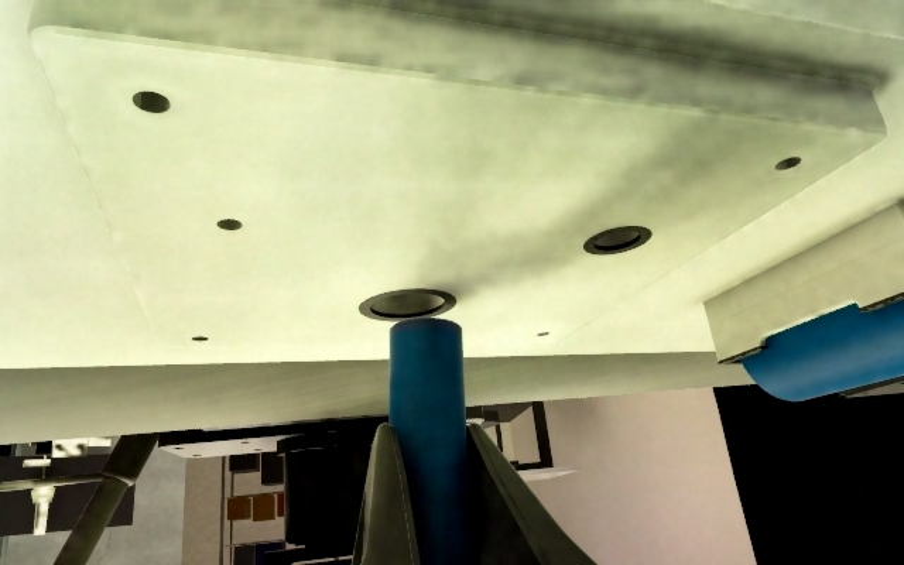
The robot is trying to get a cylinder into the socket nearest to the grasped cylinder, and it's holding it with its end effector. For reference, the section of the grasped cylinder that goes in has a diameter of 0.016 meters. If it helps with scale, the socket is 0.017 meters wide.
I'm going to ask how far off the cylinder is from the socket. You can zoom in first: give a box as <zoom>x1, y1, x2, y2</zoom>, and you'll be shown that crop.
<zoom>260, 115, 710, 565</zoom>
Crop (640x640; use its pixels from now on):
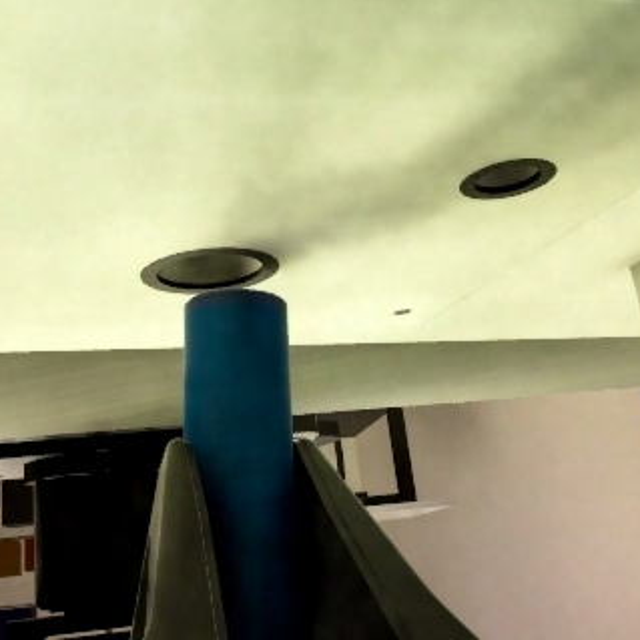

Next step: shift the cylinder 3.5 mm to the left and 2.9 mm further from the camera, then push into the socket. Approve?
No. Swing the cylinder's back end 4.2° to the right, pivoting on its leading end. Then make that move, and guide it straight in.

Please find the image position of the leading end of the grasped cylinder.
[235, 304]

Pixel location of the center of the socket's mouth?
[210, 272]

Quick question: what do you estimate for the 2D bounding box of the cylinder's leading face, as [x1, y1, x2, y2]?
[184, 287, 287, 318]

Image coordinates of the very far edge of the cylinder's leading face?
[236, 318]

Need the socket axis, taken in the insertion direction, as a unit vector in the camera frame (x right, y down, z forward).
[-0.10, -0.93, 0.35]

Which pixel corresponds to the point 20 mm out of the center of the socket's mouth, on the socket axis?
[220, 396]

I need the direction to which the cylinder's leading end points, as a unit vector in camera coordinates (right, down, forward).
[-0.03, -0.93, 0.37]

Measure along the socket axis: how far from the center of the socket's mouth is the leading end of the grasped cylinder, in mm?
6.5 mm

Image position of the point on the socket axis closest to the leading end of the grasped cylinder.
[213, 311]
